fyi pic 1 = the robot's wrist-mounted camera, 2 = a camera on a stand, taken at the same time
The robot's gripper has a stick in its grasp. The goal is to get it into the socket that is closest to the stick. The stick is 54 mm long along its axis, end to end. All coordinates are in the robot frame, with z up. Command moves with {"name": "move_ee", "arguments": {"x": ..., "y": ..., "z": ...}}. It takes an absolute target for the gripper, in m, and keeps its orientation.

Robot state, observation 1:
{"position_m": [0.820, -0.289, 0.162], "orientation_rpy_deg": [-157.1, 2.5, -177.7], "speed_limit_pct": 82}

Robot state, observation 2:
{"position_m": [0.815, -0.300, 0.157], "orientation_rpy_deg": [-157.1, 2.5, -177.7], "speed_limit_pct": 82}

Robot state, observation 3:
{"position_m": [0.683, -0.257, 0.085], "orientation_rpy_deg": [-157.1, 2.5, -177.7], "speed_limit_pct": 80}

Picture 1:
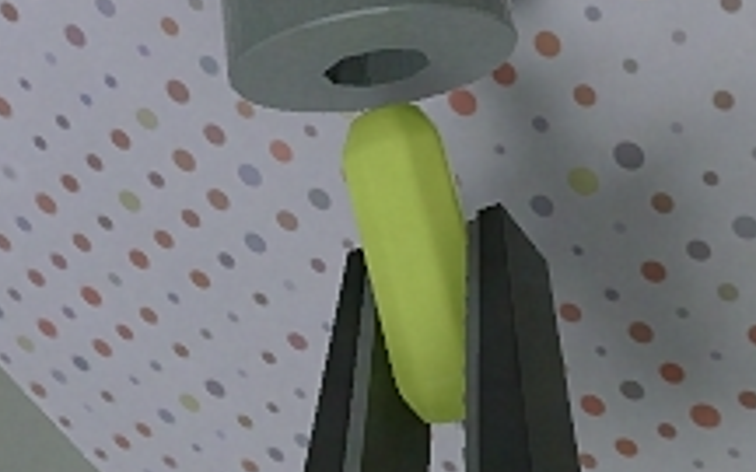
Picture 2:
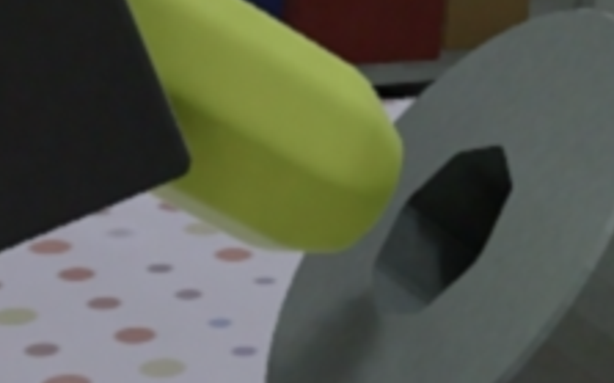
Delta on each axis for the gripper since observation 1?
[-0.137, 0.032, -0.077]
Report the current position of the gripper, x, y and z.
[0.683, -0.257, 0.085]
